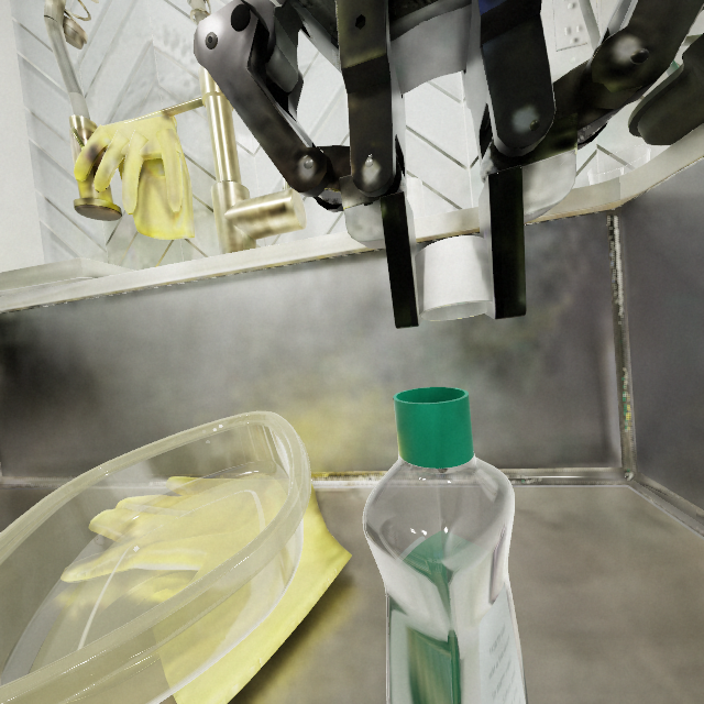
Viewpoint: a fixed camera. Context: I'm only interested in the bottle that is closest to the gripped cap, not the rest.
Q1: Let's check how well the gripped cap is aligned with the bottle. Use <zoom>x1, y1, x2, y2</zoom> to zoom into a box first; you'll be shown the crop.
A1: <zoom>370, 230, 620, 480</zoom>
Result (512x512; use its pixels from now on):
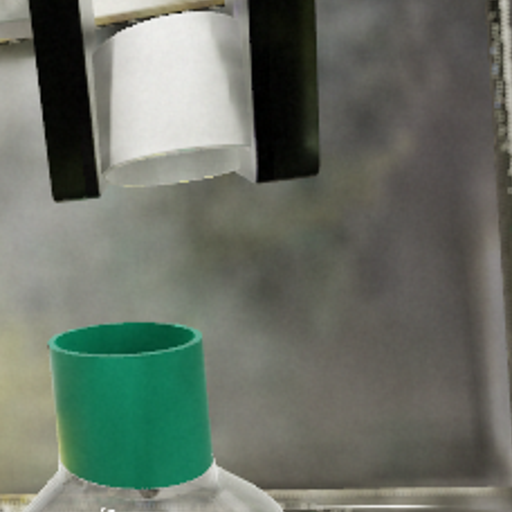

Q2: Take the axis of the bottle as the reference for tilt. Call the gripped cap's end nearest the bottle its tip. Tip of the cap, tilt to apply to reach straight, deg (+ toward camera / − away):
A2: -10°

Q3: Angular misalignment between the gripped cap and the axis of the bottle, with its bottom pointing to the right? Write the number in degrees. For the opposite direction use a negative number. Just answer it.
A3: 1

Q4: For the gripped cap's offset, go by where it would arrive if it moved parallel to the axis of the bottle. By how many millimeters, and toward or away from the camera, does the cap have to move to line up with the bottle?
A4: 12 mm toward the camera.

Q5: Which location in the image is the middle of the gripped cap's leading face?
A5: (177, 168)

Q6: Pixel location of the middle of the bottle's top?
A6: (122, 337)

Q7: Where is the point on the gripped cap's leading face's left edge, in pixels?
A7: (99, 179)

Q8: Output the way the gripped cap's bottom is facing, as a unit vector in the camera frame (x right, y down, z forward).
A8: [0.07, 0.99, -0.11]

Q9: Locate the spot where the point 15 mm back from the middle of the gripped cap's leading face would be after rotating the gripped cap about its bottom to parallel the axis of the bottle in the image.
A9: (168, 66)

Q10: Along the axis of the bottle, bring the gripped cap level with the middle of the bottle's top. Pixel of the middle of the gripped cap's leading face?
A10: (190, 316)

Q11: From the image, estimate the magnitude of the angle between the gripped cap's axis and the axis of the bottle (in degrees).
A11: 10°
